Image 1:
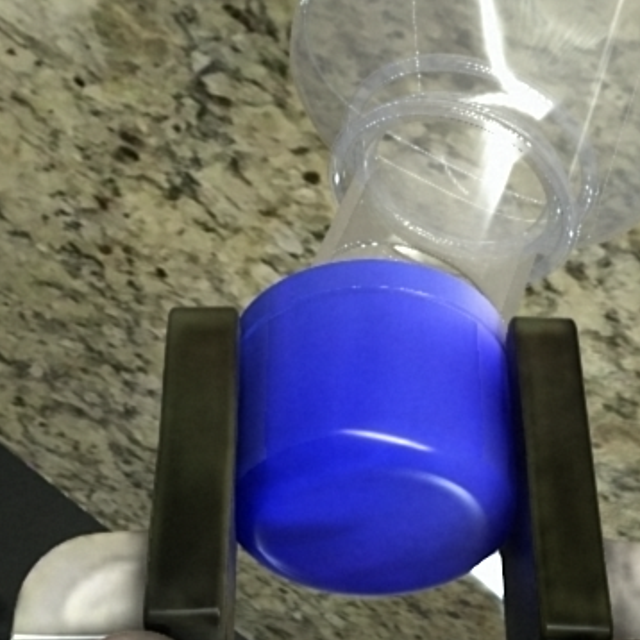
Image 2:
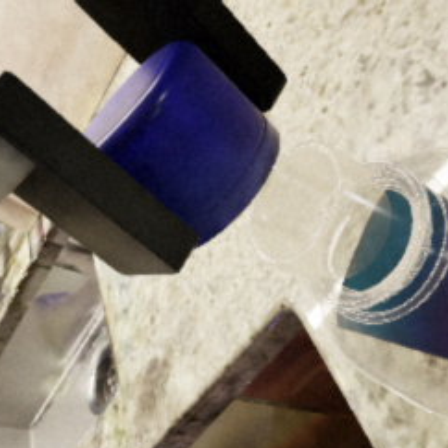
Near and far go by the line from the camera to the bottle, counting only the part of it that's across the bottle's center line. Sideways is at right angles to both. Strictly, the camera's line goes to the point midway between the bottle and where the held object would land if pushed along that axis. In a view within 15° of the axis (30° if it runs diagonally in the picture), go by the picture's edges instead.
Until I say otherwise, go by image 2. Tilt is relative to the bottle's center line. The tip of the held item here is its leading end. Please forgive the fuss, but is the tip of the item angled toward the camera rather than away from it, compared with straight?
Yes
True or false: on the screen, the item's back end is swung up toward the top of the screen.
True
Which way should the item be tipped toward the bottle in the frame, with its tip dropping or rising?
rising
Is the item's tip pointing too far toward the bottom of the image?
Yes
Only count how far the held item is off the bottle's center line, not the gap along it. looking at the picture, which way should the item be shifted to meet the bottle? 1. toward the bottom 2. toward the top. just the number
2
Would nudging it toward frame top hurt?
No
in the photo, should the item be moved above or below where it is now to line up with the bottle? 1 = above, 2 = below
1
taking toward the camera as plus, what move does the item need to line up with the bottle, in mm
+6.2 mm
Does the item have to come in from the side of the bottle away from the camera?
Yes
